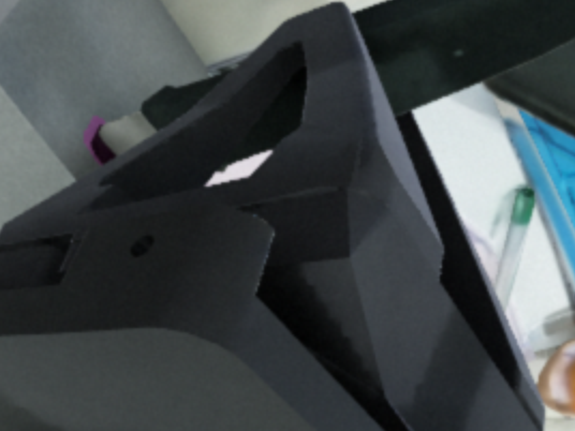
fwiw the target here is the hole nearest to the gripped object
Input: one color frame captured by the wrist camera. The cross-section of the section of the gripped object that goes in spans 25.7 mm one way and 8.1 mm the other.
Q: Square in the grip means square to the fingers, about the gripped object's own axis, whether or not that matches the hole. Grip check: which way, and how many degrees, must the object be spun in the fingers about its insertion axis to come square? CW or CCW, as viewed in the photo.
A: CW 6°
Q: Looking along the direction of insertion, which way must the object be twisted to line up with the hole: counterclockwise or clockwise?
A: clockwise
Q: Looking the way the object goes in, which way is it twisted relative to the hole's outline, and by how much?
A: Counterclockwise, 10°
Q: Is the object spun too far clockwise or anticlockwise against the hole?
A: anticlockwise
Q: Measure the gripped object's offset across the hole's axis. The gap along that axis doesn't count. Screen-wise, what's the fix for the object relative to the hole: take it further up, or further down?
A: Take it further down on the screen.
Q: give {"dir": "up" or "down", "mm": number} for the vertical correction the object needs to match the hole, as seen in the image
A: {"dir": "down", "mm": 5}
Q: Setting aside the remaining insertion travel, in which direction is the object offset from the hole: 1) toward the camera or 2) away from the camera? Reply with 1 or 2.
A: 1
